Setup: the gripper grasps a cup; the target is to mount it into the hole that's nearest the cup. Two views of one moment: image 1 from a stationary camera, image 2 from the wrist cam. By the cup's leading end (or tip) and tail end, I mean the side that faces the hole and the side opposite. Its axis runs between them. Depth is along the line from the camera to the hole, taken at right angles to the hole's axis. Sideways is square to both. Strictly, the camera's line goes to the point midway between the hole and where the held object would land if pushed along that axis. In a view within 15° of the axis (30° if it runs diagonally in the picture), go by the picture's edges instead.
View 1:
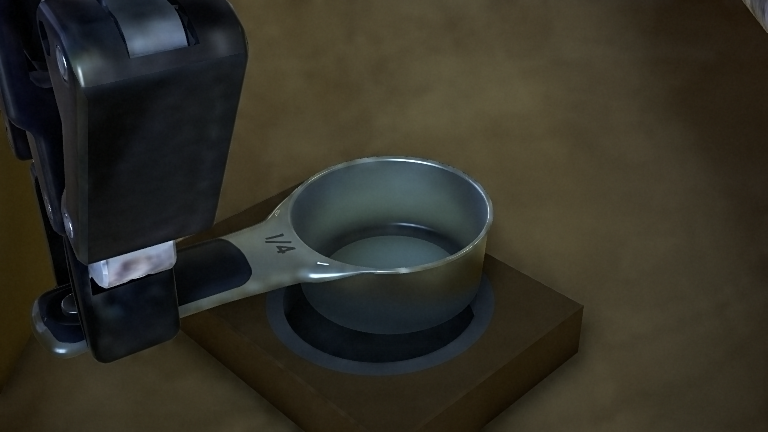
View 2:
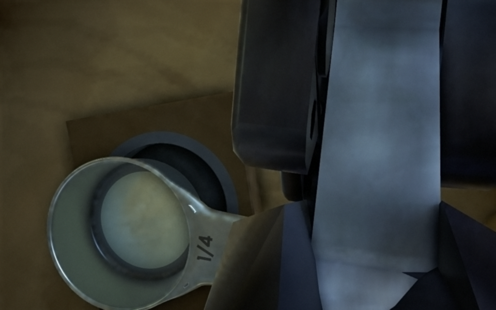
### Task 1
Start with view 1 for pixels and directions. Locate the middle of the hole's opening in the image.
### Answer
(380, 296)

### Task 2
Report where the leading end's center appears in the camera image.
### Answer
(390, 278)

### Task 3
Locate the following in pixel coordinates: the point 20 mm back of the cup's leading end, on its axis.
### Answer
(389, 223)

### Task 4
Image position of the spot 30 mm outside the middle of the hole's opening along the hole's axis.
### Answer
(377, 211)

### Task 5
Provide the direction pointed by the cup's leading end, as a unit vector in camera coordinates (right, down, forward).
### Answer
[0.02, 0.83, 0.56]

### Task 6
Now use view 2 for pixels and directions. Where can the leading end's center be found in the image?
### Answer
(146, 220)

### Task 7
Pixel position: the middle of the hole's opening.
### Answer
(162, 209)

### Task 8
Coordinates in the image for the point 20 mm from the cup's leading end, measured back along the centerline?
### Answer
(124, 232)

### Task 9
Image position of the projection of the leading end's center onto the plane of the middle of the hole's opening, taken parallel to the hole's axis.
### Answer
(146, 219)

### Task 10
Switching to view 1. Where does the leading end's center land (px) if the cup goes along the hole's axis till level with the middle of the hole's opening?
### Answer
(390, 279)

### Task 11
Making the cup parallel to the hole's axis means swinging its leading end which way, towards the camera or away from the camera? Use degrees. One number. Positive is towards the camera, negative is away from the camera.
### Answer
0

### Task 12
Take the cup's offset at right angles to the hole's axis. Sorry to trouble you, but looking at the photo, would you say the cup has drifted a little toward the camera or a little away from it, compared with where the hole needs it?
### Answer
away

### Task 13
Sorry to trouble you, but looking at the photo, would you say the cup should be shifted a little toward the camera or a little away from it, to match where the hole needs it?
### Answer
toward

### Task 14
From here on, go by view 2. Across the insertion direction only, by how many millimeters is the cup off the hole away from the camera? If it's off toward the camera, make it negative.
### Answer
+9 mm
